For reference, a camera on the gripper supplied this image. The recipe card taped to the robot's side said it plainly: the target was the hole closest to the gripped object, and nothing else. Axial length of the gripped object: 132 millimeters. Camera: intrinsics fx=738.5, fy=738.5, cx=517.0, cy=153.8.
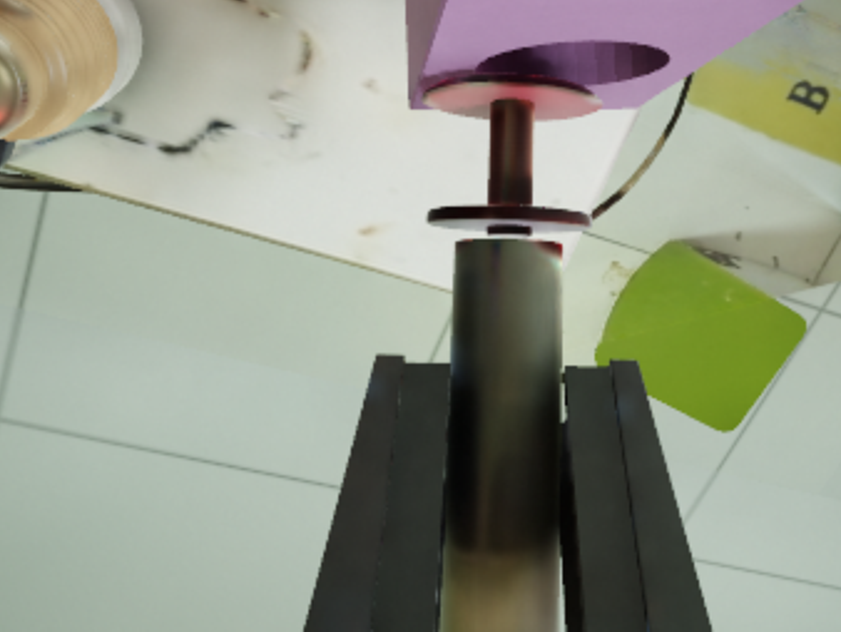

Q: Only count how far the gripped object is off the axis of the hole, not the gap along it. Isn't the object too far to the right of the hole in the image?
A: No
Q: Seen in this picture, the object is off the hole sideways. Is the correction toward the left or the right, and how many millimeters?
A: Toward the right, 11.3 mm
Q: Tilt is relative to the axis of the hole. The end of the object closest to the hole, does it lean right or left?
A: It leans right.
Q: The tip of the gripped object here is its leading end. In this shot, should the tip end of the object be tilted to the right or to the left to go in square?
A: It should be tilted to the left.
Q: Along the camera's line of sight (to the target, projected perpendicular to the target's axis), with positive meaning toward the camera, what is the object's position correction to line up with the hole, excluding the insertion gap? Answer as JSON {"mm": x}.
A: {"mm": 6.9}
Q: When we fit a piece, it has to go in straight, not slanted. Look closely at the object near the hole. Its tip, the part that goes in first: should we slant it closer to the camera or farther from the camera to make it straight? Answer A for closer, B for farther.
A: A
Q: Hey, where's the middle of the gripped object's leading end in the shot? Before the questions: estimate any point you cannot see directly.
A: (512, 91)
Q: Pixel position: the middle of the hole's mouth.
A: (573, 66)
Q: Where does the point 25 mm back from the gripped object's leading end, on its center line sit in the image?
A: (509, 224)
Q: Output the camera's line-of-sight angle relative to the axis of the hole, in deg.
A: 74
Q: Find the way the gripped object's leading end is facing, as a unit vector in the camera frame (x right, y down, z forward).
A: [0.02, -0.98, 0.20]
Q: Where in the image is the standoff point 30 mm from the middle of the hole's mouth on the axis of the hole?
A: (585, 234)
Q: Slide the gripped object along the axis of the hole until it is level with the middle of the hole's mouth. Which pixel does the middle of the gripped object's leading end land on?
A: (512, 81)
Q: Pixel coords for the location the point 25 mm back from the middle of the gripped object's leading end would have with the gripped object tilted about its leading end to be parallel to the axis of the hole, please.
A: (520, 224)
